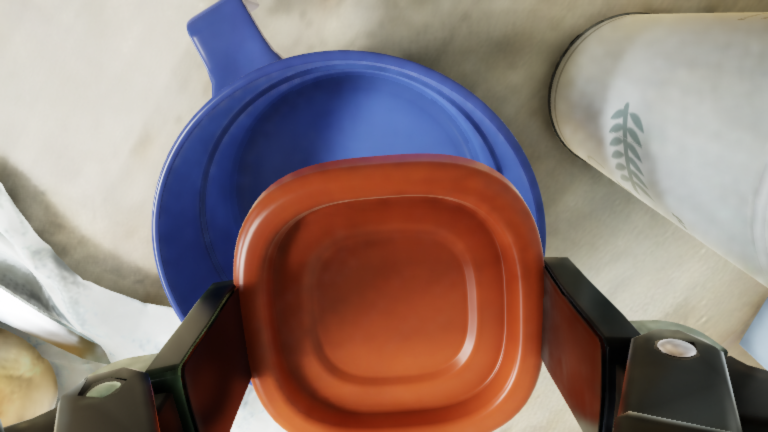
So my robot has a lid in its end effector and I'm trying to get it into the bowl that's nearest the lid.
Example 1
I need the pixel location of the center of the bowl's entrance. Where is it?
(349, 255)
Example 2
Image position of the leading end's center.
(391, 302)
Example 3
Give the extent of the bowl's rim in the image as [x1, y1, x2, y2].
[160, 61, 536, 405]
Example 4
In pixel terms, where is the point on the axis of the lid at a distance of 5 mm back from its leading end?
(391, 311)
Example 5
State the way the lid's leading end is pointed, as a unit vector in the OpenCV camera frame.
[0.01, -0.25, 0.97]
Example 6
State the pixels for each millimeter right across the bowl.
3.7
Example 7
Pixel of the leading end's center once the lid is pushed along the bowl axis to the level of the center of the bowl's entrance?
(390, 258)
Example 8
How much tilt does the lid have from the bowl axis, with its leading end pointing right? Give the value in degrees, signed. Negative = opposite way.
1
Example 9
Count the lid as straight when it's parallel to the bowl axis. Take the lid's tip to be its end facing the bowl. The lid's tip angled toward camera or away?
away
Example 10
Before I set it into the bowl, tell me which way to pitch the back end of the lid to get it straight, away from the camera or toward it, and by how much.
Away from the camera by 7°
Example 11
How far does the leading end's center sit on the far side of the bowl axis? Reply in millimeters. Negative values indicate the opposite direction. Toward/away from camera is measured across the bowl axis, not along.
0.0
